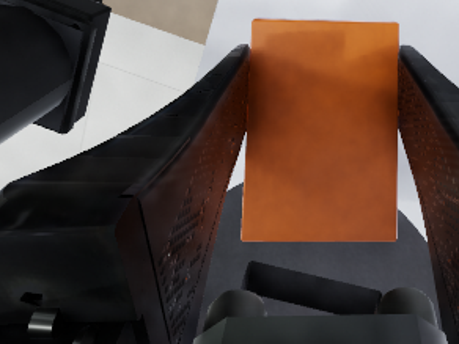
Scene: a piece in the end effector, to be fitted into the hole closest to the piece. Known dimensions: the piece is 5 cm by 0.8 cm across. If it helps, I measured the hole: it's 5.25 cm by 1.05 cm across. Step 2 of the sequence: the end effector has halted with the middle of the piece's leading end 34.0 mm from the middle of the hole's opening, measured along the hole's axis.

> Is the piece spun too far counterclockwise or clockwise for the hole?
Counterclockwise
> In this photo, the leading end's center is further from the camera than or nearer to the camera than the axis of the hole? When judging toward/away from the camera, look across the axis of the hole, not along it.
Nearer
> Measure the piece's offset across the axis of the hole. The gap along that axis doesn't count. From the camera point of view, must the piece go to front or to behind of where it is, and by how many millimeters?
To behind, 7.4 mm
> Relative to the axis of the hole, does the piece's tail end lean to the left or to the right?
Left
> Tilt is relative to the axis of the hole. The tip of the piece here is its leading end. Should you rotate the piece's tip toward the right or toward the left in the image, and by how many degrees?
Toward the left, 11°
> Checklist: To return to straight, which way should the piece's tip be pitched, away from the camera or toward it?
The tip should be pitched 15° away from the camera.
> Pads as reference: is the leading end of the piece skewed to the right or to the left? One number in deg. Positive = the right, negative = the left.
-1
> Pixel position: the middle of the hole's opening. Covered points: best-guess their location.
[313, 291]
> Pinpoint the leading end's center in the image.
[319, 234]
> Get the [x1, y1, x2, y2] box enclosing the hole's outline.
[239, 260, 384, 325]
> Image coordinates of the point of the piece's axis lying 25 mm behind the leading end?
[322, 154]
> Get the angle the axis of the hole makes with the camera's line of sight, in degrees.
35
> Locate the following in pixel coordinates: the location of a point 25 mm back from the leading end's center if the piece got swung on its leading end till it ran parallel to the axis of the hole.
[333, 169]
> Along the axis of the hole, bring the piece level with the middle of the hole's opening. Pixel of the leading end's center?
[303, 313]
